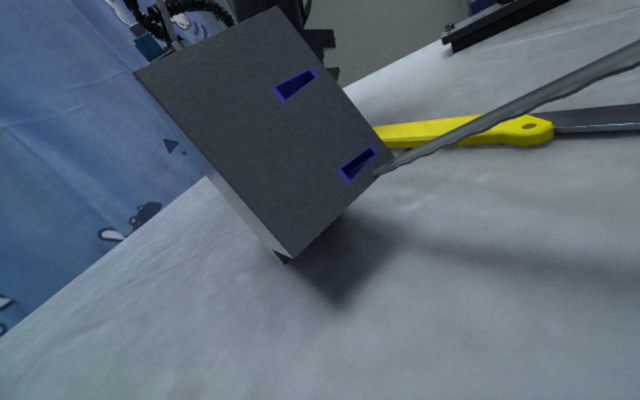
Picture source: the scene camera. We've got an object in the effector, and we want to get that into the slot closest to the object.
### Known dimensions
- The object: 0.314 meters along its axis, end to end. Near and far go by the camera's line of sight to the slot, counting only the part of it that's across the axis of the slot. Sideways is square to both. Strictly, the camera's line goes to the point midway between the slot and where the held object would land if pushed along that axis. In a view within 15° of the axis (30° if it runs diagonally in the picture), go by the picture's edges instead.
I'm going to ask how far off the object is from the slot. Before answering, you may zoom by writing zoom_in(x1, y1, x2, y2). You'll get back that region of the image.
zoom_in(320, 50, 490, 220)
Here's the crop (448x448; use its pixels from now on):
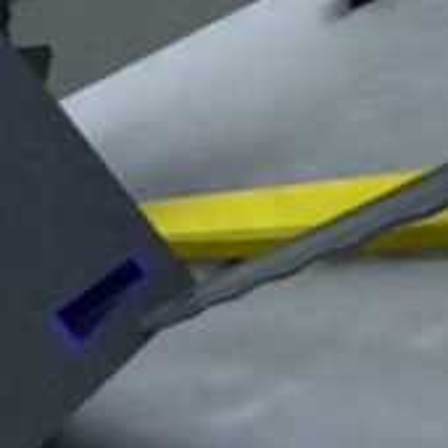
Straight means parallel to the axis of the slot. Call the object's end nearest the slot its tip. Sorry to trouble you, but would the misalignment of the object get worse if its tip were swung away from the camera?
No
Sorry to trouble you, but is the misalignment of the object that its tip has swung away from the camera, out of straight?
No
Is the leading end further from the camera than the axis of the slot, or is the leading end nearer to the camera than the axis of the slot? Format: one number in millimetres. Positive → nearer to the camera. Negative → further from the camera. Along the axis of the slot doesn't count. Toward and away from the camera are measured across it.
-3.3
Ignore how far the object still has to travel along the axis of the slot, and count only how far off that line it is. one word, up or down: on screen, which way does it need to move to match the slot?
up
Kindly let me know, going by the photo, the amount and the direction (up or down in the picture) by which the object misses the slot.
Down, 5.1 mm
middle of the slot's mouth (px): (106, 299)
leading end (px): (145, 321)
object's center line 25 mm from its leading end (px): (317, 242)
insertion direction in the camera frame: [-0.31, 0.14, 0.94]
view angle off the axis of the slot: 32.8°
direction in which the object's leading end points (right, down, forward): [-0.48, 0.21, 0.85]
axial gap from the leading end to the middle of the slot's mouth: 0.6 mm
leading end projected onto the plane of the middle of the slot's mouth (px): (143, 322)
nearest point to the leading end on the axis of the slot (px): (108, 297)
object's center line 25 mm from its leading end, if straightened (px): (284, 253)
